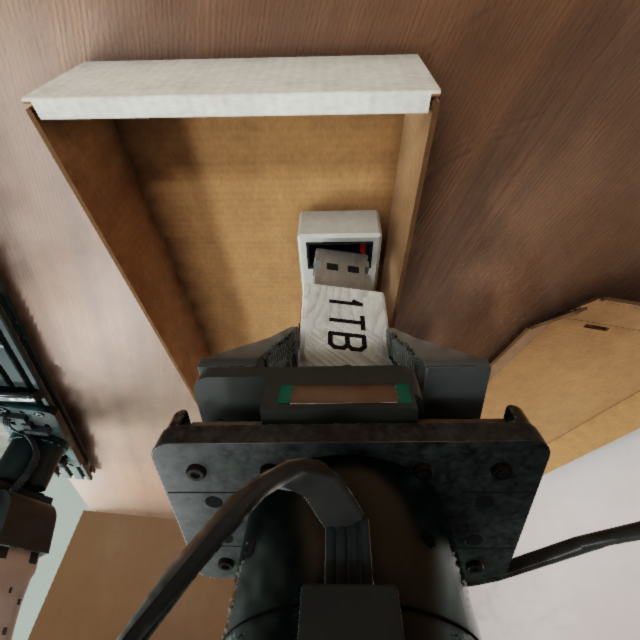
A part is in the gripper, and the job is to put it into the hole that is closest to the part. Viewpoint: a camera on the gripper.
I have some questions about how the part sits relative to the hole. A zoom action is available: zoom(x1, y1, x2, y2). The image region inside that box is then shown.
zoom(290, 220, 450, 380)
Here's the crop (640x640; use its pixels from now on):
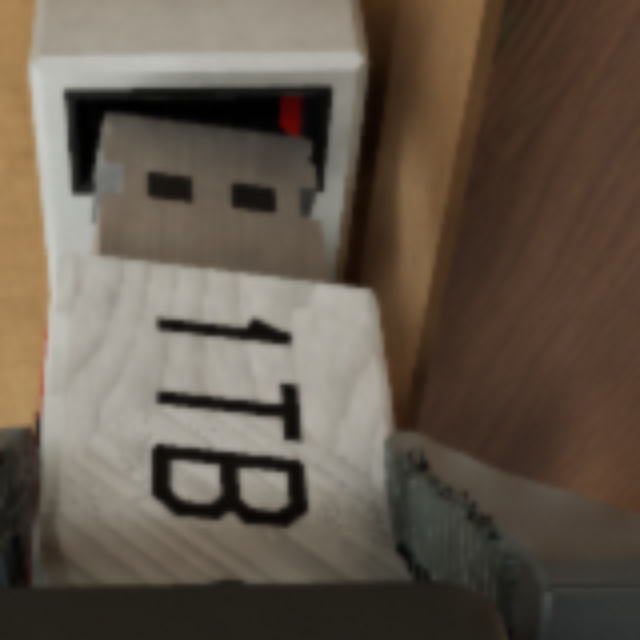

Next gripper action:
Roll the part 10.4 degrees counterclockwise, as seen from its back end. Then guide it straight in.

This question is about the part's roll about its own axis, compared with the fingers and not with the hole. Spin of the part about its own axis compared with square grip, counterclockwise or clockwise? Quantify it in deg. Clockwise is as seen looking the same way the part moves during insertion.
12.1 degrees clockwise

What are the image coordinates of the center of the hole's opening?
(197, 142)

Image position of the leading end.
(201, 150)

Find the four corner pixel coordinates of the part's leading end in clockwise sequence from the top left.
(106, 106), (310, 134), (292, 192), (95, 167)

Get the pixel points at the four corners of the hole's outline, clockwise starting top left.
(76, 99), (320, 95), (312, 183), (82, 185)

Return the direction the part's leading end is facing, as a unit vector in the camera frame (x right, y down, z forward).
[0.02, -0.75, 0.66]

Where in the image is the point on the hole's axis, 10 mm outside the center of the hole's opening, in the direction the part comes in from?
(198, 181)

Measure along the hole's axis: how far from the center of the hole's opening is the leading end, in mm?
2.2 mm

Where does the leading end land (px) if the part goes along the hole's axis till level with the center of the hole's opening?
(201, 142)
